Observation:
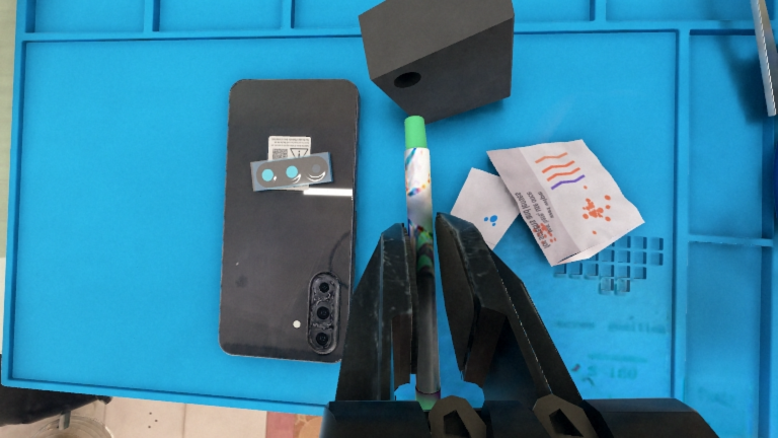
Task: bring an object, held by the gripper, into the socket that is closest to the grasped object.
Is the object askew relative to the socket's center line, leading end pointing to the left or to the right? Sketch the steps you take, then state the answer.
Leading end at (414, 118)
50 mm back along its center line: (419, 253)
If it were straight, that would be at (439, 251)
The difference has a component of 19.7 px to the left
At about 2.73 px/mm, that's 19.7 / 2.73 = 7.2 mm
Its rear end leans asin(7.2 / 50) = 8° that way, so its leading end points to the right
=> right

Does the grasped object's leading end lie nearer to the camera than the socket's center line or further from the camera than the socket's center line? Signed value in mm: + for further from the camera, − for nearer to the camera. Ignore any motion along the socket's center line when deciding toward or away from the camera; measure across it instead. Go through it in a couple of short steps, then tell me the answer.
Leading end at (414, 118), socket at (407, 80)
Gap along the axis ≈ 15.6 mm
Pushed straight in, it lands at (406, 78)
Its miss has a component of 2.5 px nearer to the camera
Scale that way ≈ 1.37 px/mm
Offset = 2.5 / 1.37 = 1.8 mm
=> -1.8

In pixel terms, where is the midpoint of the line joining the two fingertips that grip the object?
(419, 224)

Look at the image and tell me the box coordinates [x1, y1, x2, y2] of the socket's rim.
[393, 72, 421, 87]

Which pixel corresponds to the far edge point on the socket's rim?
(408, 87)

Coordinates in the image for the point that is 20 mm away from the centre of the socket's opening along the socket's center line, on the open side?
(417, 131)

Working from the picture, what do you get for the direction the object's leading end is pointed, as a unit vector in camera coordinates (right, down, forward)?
[-0.04, -1.00, 0.01]

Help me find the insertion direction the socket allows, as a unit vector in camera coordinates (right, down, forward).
[-0.18, -0.98, 0.02]

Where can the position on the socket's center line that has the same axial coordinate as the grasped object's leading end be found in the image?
(415, 120)

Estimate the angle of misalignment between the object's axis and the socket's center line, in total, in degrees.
8 deg
